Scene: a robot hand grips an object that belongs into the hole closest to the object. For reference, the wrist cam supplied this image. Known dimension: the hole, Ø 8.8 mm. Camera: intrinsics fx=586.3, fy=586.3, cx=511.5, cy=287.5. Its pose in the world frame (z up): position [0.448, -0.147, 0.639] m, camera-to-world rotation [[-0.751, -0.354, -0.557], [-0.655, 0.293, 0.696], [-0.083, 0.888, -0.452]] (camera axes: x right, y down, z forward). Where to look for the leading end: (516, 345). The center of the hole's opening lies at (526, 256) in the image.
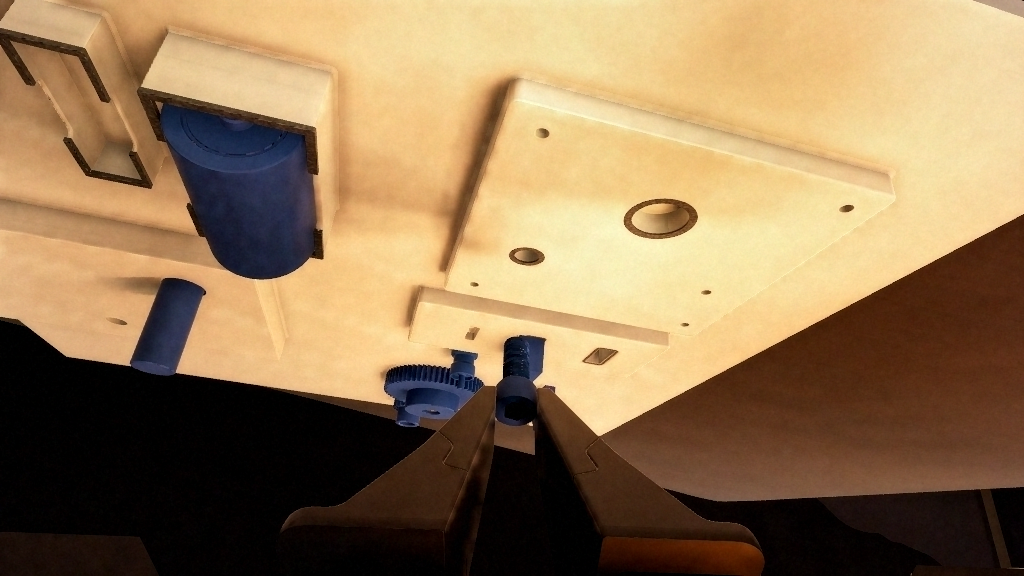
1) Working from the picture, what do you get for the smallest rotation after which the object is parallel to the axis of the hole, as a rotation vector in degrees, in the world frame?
[-22, -15, 0]
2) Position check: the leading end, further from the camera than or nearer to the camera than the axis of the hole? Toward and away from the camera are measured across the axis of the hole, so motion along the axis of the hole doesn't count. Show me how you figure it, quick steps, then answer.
Leading end at (516, 345), hole at (526, 256)
Gap along the axis ≈ 34.4 mm
Pushed straight in, it lands at (524, 252)
Its miss has a component of 3.9 px nearer to the camera
Scale that way ≈ 1.45 px/mm
Offset = 3.9 / 1.45 = 2.7 mm
Final answer: Nearer
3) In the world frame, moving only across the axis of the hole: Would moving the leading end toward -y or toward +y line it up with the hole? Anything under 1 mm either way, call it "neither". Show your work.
Move to the right ≈ 1.0 mm, along [-0.77, -0.64, 0.00]
Move further from the camera ≈ 2.7 mm, along [-0.64, 0.77, 0.00]
y: 1.0 × -0.64 + 2.7 × 0.77 = 1.4 mm
Final answer: +y
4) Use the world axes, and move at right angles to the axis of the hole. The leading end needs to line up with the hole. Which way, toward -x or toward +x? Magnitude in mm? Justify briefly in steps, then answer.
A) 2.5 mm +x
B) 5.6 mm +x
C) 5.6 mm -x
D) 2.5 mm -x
Move to the right ≈ 1.0 mm, along [-0.77, -0.64, 0.00]
Move further from the camera ≈ 2.7 mm, along [-0.64, 0.77, 0.00]
x: 1.0 × -0.77 + 2.7 × -0.64 = -2.5 mm
Final answer: D
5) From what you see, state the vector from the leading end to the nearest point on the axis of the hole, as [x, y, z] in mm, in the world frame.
[-2.5, 1.5, 0.0]
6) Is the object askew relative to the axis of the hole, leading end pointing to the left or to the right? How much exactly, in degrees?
Left, 2 degrees
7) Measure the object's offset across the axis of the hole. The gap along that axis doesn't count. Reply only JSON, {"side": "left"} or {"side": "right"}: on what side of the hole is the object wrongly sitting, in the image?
{"side": "left"}
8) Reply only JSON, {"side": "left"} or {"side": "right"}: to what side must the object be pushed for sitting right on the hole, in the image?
{"side": "right"}
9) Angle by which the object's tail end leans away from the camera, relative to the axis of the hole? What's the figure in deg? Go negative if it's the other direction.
-27
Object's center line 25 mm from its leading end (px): (515, 403)
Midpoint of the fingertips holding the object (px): (520, 396)
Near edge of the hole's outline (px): (527, 250)
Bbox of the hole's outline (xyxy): [514, 250, 539, 263]
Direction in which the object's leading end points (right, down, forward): [0.02, -0.59, 0.81]
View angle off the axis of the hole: 60 degrees
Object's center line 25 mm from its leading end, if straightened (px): (509, 422)
